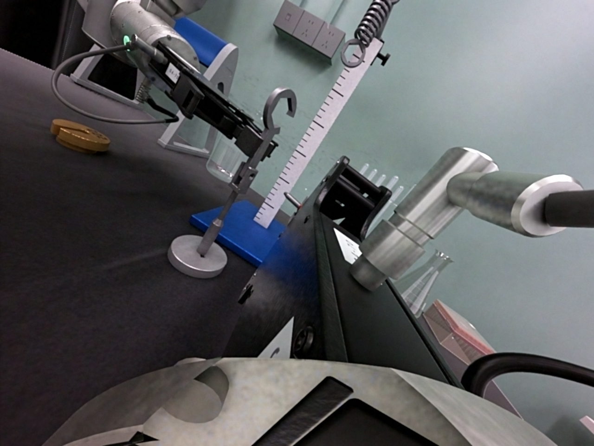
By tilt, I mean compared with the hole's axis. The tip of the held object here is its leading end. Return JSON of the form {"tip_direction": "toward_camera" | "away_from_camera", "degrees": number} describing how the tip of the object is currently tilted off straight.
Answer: {"tip_direction": "away_from_camera", "degrees": 8}
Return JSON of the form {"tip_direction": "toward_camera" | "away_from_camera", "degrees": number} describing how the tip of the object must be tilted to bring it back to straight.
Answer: {"tip_direction": "toward_camera", "degrees": 8}
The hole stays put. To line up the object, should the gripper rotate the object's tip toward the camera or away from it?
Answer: Rotate the tip 8° toward the camera.
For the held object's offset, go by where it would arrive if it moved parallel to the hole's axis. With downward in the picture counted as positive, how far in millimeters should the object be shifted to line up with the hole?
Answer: +7 mm
